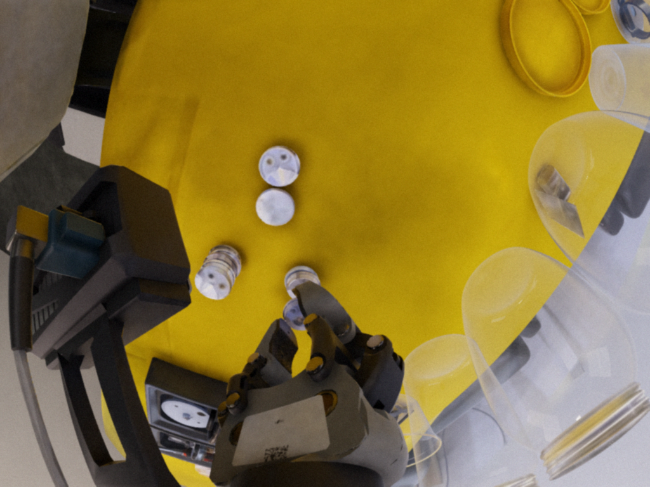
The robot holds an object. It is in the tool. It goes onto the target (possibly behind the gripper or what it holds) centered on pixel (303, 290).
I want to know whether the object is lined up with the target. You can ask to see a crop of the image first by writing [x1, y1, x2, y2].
[250, 260, 350, 360]
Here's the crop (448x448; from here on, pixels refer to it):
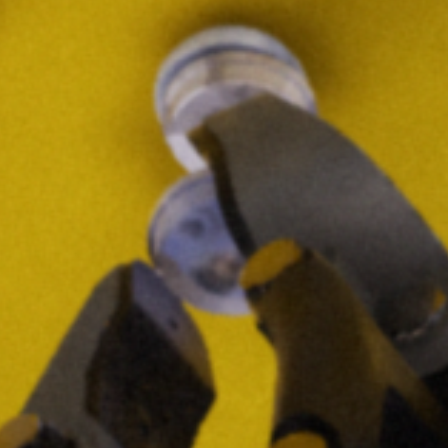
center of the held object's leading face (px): [233, 231]
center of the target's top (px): [238, 136]
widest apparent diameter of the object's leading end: 171 px
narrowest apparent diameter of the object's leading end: 134 px
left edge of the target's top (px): [167, 132]
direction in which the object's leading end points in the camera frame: [-0.10, -0.41, 0.91]
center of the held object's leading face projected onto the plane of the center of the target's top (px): [237, 144]
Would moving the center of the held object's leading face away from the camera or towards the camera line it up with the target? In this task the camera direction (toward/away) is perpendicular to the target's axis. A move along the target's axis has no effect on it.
towards
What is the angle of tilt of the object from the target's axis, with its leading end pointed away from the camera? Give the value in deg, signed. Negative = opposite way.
5
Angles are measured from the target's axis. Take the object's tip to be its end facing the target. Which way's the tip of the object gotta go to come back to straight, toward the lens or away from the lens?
Toward
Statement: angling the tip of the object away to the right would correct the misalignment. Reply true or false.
true
